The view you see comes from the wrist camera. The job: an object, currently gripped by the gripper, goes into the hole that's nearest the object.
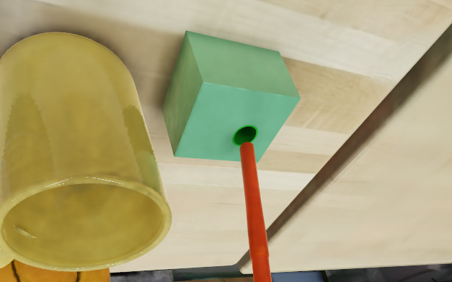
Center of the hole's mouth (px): [244, 135]
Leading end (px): [246, 148]
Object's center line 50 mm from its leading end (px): [254, 209]
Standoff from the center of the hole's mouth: 9.7 mm
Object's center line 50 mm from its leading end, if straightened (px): [270, 213]

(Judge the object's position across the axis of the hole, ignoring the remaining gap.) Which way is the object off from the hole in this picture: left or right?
left

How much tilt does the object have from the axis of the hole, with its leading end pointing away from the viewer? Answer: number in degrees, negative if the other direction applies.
11

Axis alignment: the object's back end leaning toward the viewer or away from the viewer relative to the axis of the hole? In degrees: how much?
Toward, 11 degrees

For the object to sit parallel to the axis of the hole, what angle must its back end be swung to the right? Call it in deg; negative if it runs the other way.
9
